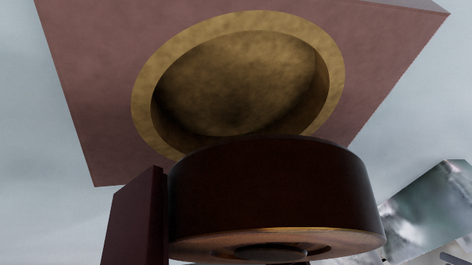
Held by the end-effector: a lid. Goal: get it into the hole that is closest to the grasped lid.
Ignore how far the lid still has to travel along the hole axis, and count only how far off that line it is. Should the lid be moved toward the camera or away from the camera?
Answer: toward the camera
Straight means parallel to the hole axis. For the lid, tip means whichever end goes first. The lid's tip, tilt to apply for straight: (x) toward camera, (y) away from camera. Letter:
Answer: y
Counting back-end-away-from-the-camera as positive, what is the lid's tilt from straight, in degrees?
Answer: 6 degrees
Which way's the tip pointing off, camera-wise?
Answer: Toward the camera.
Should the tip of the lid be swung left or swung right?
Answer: It should be swung left.
